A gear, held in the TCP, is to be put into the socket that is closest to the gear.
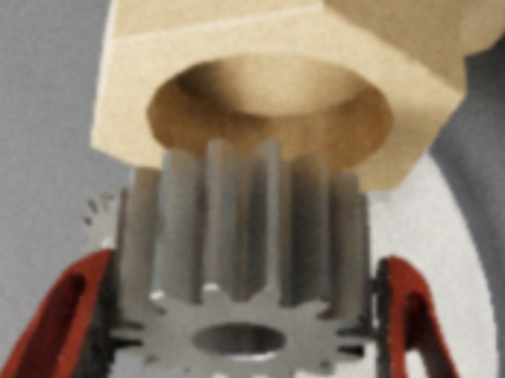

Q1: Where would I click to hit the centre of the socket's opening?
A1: [269, 123]
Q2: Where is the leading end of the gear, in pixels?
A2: [243, 201]
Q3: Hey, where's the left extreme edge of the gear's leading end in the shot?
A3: [121, 198]
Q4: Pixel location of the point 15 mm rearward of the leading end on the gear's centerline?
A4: [241, 282]
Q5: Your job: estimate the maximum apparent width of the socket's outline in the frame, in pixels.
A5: 248
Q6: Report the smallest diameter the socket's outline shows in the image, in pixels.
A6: 129
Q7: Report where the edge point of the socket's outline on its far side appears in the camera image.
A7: [266, 182]
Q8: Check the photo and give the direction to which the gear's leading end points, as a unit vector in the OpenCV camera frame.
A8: [0.04, -0.82, 0.57]
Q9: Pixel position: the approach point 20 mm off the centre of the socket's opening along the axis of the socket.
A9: [267, 226]
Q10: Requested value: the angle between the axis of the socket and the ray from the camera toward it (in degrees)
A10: 58
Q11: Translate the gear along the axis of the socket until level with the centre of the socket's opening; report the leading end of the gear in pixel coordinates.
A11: [246, 135]
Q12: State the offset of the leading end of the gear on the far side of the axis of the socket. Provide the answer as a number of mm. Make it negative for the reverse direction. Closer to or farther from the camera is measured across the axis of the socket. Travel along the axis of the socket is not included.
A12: +4.4
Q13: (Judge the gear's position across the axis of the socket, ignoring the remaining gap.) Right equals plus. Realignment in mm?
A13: 4.0 mm
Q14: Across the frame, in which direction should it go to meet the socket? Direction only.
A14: right
